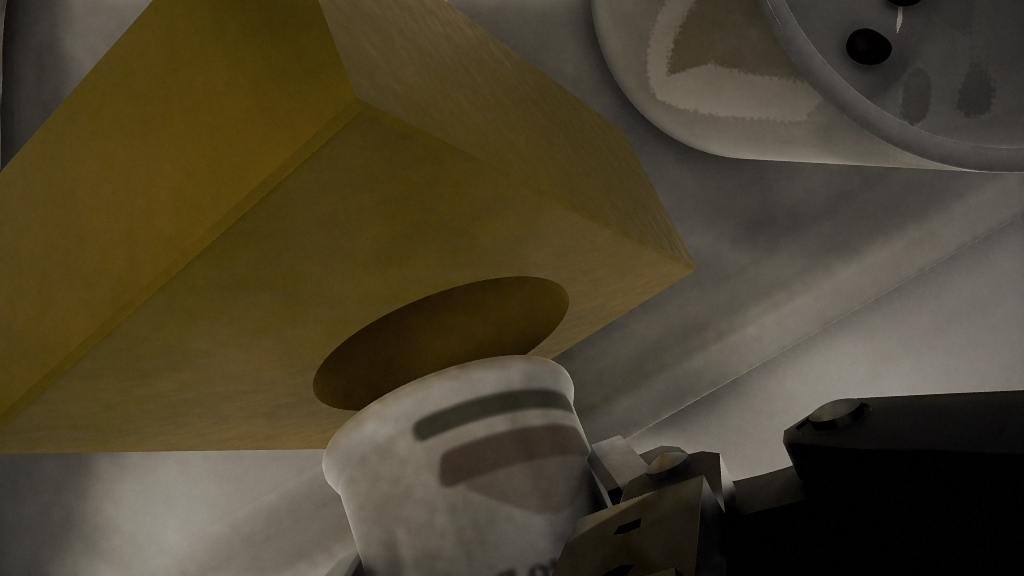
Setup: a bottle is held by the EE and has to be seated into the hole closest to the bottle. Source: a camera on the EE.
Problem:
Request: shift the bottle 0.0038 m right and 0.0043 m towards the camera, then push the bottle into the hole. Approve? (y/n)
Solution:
No. Tilt the bottle's back end 5° away from the camera, pivoting on its leading end. Then make that move, and slide it straight in.
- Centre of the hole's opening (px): (445, 349)
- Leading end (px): (449, 422)
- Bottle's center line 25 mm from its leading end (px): (501, 566)
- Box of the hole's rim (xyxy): [313, 276, 569, 410]
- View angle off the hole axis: 69°
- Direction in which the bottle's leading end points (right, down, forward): [-0.36, -0.81, 0.47]
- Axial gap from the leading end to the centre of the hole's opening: 0.0109 m
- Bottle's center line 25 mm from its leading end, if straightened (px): (503, 568)
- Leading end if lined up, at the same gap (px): (467, 407)
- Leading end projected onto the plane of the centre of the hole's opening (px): (428, 365)
